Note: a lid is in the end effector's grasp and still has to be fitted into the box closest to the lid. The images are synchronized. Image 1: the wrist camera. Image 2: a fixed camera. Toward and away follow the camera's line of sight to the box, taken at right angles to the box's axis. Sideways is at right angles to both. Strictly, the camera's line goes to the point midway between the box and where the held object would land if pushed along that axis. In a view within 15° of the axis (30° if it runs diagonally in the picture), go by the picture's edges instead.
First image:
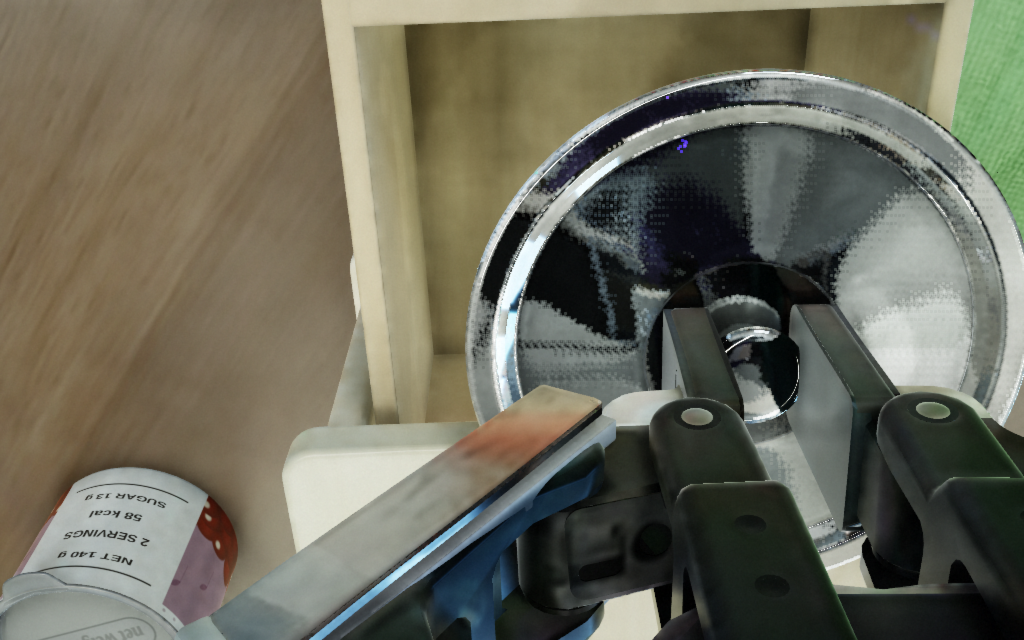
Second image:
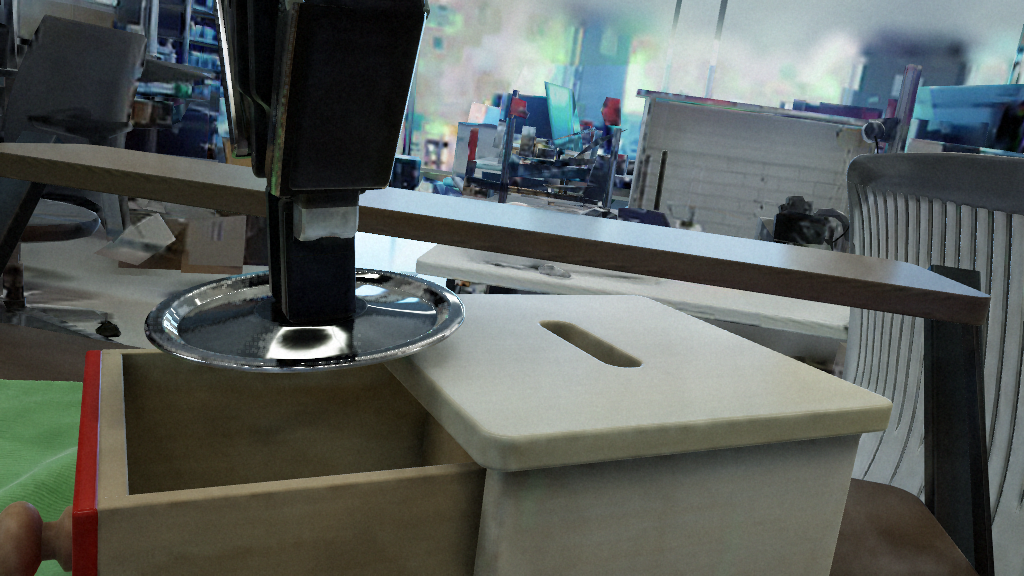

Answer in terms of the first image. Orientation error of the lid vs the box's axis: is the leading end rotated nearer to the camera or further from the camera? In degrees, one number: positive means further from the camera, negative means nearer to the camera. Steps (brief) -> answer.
Leading end at (740, 348)
10 mm back along its center line: (751, 372)
If it were straight, that would be at (753, 378)
The difference has a component of 6.4 px nearer to the camera
At about 4.85 px/mm, that's 6.4 / 4.85 = 1.3 mm
Its back end leans asin(1.3 / 10) = 7° that way, so its leading end points further from the camera
Final answer: 7

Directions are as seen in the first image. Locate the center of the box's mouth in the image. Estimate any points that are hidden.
(639, 301)

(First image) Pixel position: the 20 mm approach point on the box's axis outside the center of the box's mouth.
(653, 353)

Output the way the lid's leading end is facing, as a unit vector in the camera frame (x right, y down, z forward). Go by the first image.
[0.04, -0.37, 0.93]

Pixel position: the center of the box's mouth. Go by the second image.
(323, 401)

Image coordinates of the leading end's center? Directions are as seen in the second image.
(312, 318)

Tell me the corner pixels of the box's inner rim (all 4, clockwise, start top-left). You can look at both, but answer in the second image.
(121, 353), (433, 348), (559, 456), (127, 495)

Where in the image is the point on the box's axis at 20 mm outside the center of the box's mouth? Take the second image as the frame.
(329, 340)

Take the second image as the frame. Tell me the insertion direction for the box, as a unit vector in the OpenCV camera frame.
[-0.13, 0.97, 0.20]

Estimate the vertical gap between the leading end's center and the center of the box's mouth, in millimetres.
22.8 mm

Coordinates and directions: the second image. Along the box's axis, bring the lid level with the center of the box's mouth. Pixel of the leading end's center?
(307, 384)

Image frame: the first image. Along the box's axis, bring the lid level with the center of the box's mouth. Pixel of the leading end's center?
(716, 290)

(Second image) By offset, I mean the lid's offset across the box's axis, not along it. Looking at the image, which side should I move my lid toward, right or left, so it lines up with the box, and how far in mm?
Right, 5.7 mm

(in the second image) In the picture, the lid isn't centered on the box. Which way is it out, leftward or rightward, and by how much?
Leftward, 5.7 mm
